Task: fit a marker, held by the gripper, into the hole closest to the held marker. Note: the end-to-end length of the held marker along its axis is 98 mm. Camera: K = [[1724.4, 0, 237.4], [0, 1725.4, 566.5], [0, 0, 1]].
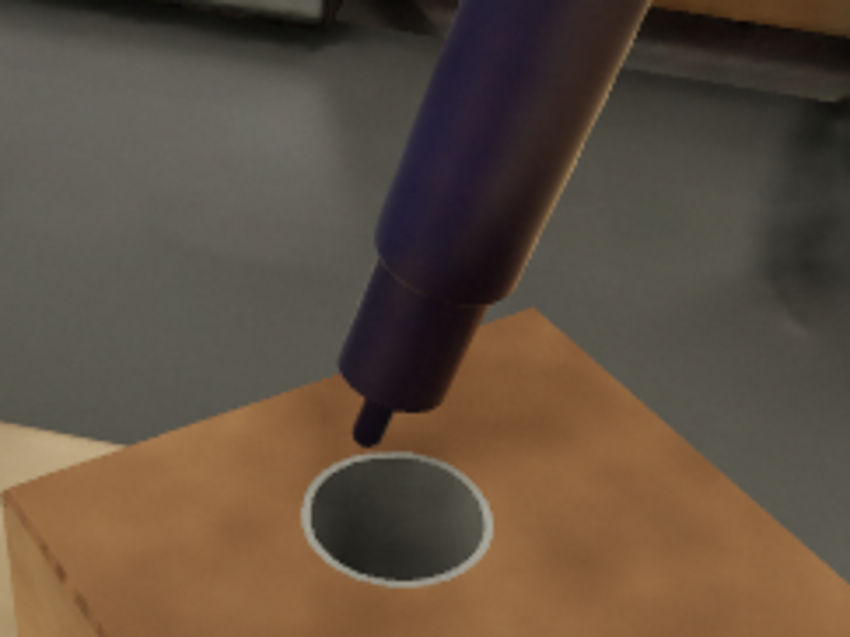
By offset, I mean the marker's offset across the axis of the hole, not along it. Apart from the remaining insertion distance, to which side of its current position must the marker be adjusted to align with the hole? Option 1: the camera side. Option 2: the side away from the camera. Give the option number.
1
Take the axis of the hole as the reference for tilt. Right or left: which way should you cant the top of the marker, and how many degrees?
Left, 15 degrees
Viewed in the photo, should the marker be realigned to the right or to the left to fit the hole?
Right
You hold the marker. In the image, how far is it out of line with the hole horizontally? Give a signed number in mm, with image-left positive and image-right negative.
+3.3 mm
